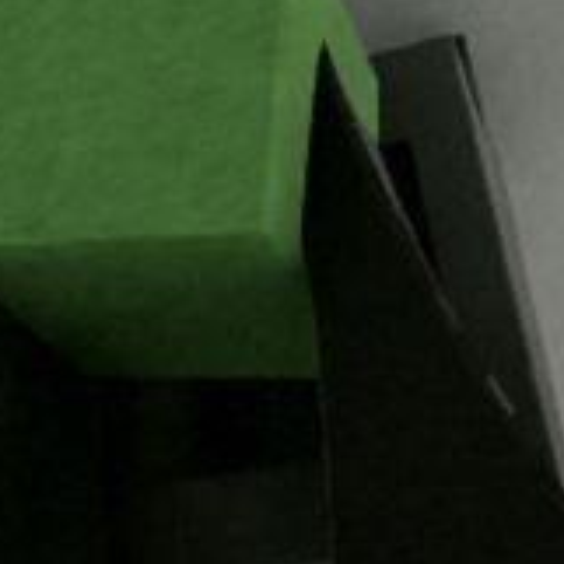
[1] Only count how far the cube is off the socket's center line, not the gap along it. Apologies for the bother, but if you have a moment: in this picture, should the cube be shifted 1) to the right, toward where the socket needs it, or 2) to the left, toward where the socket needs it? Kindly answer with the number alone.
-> 1
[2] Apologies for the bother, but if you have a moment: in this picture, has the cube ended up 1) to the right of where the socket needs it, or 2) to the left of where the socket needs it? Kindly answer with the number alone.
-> 2
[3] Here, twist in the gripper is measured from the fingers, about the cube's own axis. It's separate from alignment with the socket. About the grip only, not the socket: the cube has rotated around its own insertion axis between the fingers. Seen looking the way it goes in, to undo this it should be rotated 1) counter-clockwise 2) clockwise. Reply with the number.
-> 1
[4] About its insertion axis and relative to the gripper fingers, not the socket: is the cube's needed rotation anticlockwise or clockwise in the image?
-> anticlockwise
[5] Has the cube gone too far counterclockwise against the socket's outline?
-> No
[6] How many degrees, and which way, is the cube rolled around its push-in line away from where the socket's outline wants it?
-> 10° clockwise.
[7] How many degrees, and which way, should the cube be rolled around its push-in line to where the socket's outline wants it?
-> 10° counterclockwise.
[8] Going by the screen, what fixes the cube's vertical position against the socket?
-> Bring it lower
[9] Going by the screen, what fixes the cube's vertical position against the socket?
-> Bring it lower
